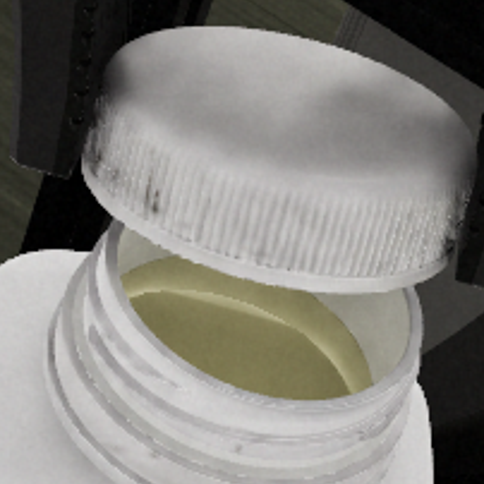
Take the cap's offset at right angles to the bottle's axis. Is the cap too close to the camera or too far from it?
Too far

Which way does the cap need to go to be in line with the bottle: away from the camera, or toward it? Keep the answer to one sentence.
It needs to go toward the camera.

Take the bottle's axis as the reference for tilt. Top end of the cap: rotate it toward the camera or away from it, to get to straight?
Toward

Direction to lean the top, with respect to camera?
Toward the camera.

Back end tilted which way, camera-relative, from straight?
Away from the camera.

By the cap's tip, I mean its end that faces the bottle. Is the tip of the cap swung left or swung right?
It's swung right.

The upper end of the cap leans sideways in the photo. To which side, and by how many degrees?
Left, 7°

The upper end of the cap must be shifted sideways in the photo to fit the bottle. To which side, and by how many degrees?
Right, 7°

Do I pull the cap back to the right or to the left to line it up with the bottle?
right

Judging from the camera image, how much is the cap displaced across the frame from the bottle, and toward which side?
3.2 mm toward the left

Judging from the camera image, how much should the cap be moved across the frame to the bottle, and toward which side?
3.2 mm toward the right
